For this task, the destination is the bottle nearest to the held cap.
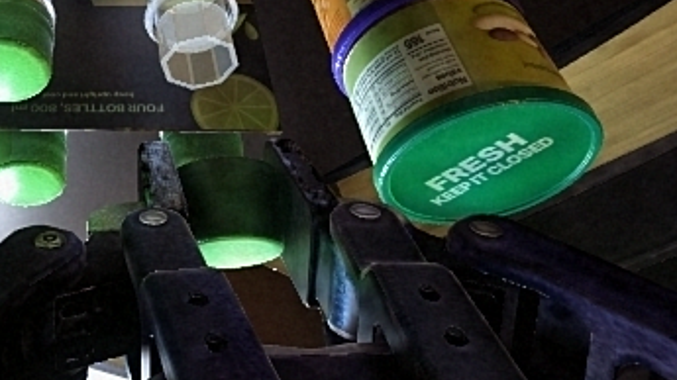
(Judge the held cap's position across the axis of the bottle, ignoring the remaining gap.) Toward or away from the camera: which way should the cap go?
Toward the camera
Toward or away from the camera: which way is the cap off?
Away from the camera
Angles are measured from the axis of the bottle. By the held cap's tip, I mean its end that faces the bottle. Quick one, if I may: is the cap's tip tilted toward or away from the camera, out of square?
Toward
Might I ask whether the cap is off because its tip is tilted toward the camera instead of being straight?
Yes
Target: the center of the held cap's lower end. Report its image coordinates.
[220, 178]
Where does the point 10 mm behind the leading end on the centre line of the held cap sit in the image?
[225, 220]
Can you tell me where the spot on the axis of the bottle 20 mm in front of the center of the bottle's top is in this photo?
[210, 123]
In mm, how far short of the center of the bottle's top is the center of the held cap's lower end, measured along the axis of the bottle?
35 mm
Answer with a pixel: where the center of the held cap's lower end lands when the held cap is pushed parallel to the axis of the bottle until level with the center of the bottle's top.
[200, 68]
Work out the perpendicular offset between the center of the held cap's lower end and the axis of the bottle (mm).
2 mm
